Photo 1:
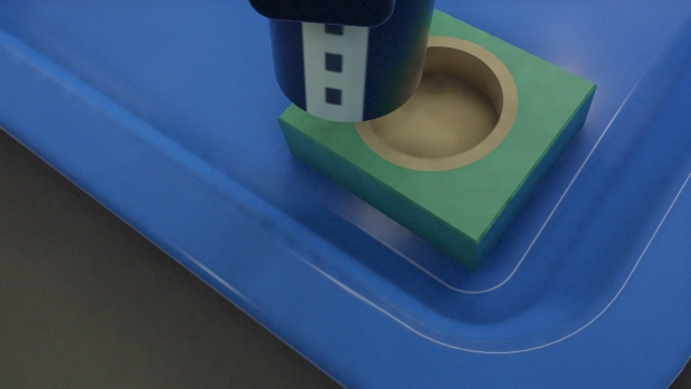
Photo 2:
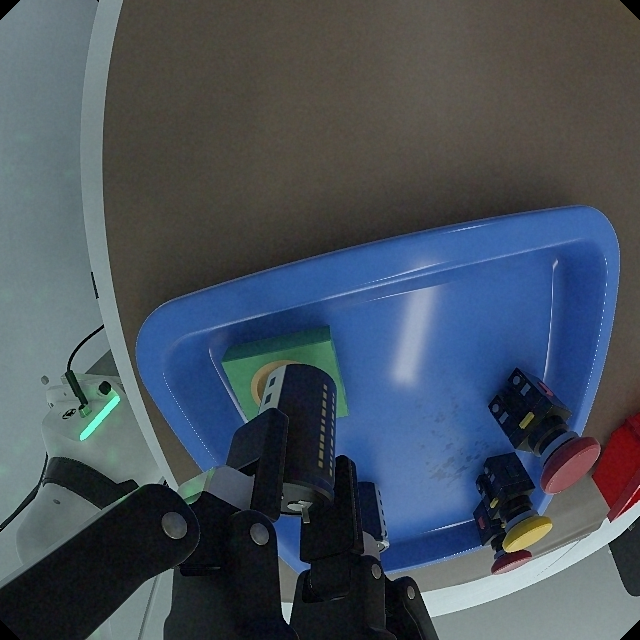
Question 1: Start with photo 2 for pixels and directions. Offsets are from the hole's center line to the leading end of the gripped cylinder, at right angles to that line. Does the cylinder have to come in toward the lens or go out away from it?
out
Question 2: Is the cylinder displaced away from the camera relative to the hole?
No
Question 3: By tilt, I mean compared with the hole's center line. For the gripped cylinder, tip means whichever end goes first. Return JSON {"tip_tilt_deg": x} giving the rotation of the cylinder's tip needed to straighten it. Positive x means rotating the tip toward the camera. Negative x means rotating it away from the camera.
{"tip_tilt_deg": -9}
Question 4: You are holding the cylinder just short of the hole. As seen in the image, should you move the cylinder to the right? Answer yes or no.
No
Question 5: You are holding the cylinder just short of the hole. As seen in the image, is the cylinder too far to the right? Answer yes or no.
Yes
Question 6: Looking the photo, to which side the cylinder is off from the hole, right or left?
Right
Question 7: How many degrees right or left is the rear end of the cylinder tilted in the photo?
3° left.
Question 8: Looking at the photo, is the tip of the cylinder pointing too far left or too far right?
It's pointing too far right.
